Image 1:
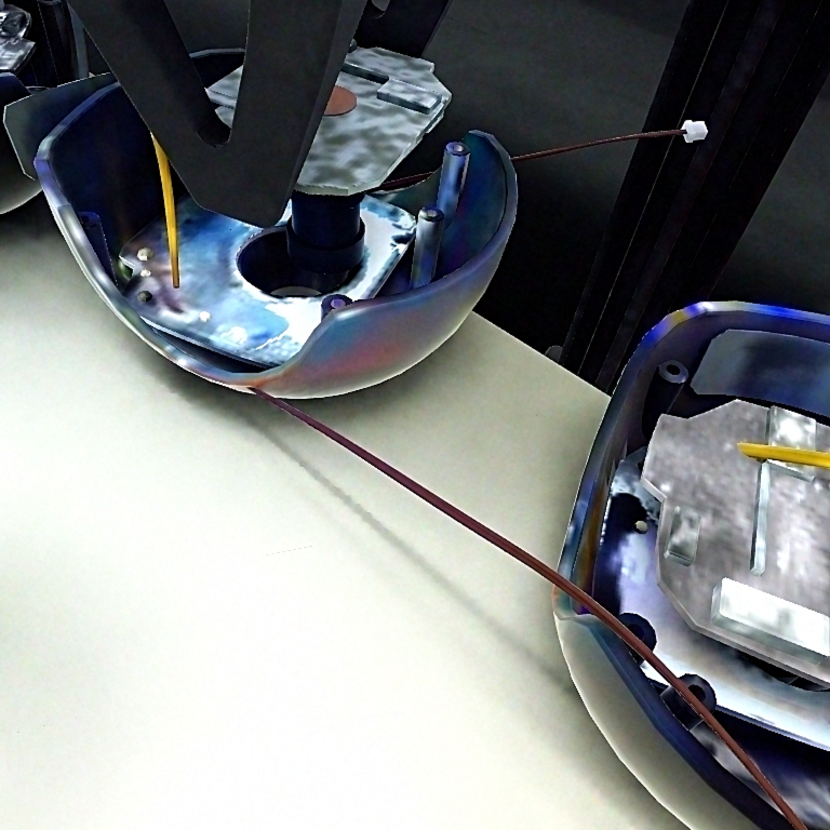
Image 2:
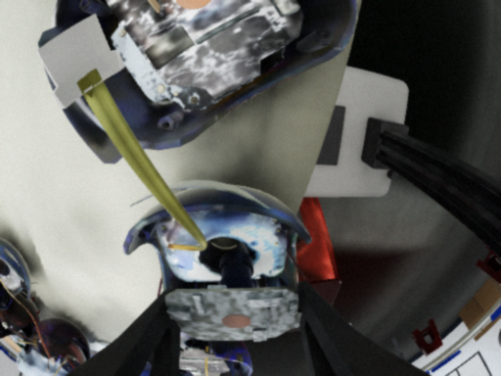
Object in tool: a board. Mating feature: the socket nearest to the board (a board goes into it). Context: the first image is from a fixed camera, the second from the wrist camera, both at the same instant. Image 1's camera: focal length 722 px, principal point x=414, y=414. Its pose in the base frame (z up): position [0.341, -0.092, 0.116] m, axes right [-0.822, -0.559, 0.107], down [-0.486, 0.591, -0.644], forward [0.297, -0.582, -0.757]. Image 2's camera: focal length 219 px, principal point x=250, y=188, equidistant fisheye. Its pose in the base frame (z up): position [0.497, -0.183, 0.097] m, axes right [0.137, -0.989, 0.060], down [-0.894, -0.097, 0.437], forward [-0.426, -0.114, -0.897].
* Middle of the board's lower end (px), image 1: x=326, y=251
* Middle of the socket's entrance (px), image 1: x=295, y=259
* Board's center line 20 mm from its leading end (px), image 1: x=326, y=167
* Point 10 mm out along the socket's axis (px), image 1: x=294, y=218
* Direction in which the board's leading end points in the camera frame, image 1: [-0.09, 0.64, 0.77]
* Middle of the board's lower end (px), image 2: x=236, y=262
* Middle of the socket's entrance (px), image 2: x=224, y=256
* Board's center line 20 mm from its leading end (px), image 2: x=236, y=294
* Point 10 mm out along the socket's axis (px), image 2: x=223, y=271
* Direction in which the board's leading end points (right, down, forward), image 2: [-0.04, -0.43, 0.90]
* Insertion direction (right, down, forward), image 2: [-0.06, -0.44, 0.90]
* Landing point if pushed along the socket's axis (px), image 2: x=236, y=262
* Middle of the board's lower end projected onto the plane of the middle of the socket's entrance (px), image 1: x=326, y=252
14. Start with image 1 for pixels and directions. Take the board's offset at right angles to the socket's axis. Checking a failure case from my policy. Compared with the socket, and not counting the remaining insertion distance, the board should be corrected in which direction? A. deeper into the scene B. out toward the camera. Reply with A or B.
B
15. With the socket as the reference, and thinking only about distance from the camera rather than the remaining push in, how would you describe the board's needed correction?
Closer to the camera
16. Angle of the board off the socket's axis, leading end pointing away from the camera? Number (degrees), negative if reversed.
+1
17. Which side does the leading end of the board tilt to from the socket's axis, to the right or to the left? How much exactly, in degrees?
Right, 1°
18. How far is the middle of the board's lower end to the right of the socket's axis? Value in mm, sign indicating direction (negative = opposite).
+6.5
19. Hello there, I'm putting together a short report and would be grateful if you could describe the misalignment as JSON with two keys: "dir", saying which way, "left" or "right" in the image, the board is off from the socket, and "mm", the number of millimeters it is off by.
{"dir": "right", "mm": 6.5}
